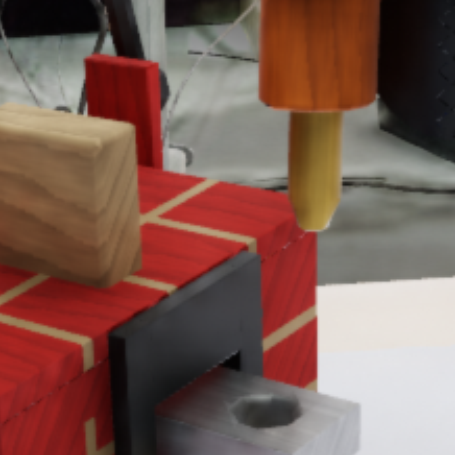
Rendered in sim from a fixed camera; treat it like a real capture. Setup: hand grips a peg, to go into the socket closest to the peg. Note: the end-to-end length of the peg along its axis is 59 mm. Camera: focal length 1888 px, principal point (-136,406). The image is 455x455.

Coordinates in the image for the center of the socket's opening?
(265,410)

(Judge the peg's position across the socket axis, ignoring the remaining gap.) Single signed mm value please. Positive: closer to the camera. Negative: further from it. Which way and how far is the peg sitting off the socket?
-5.0

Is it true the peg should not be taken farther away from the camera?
Yes

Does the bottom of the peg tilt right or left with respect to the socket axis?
Left

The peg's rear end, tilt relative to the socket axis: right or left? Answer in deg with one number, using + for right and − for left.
+2

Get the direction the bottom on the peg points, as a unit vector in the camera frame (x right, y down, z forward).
[0.03, 0.97, 0.26]

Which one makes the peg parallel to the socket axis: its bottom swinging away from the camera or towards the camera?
Away

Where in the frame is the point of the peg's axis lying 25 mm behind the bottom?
(318,23)

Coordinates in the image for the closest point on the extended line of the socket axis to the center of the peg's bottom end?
(261,246)

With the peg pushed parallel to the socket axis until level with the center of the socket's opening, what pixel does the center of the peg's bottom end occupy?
(314,392)

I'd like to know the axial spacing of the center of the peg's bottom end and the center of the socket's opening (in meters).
0.0226 m

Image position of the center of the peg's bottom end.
(312,229)

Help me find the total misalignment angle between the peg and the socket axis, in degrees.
13°
